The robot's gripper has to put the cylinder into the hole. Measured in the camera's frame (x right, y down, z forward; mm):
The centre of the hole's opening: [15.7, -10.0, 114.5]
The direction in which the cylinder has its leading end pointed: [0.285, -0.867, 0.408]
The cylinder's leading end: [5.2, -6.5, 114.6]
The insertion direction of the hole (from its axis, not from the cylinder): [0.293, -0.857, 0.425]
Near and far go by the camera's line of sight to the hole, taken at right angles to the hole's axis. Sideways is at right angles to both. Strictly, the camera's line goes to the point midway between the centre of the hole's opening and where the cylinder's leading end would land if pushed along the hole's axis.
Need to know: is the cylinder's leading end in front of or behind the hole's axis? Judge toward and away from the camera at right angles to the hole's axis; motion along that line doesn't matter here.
behind
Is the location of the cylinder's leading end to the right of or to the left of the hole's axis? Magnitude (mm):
9.0 mm left
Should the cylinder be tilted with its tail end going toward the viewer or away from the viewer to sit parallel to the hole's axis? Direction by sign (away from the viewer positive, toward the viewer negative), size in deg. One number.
-1
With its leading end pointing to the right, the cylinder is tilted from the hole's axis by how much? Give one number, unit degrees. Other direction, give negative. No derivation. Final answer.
-1
